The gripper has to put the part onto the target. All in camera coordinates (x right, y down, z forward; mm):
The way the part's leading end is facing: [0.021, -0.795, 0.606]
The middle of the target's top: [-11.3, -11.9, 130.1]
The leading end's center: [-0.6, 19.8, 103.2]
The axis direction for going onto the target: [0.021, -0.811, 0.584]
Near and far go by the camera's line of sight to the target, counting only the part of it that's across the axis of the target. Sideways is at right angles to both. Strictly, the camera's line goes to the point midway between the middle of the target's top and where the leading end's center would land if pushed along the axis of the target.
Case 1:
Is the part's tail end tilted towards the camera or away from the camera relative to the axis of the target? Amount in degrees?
2 deg towards

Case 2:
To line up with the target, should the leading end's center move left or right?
Left

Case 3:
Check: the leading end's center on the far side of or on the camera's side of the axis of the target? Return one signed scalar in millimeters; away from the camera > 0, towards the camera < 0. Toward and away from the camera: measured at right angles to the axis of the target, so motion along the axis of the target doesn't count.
-4.1
